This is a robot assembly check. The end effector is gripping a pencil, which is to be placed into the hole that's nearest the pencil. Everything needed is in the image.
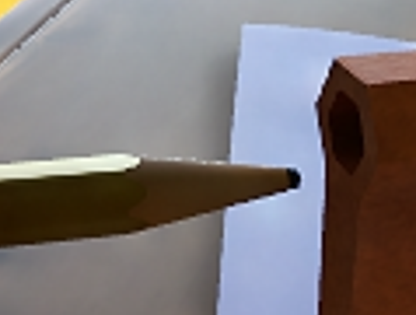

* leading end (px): (301, 177)
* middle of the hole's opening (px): (345, 132)
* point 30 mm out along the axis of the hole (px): (40, 168)
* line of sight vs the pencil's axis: 77°
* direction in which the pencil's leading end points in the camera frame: [0.93, -0.13, 0.34]
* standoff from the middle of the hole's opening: 5.0 mm
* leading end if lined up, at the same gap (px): (300, 138)
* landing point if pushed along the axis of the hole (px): (346, 172)

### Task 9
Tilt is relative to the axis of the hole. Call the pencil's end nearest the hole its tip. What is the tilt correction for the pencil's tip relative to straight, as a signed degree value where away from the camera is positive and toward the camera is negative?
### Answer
+10°

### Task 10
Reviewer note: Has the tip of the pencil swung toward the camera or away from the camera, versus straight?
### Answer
The tip has swung 10° toward the camera.

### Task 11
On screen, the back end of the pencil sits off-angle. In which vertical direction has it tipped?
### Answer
Up

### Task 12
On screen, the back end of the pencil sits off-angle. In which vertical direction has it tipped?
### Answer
Up
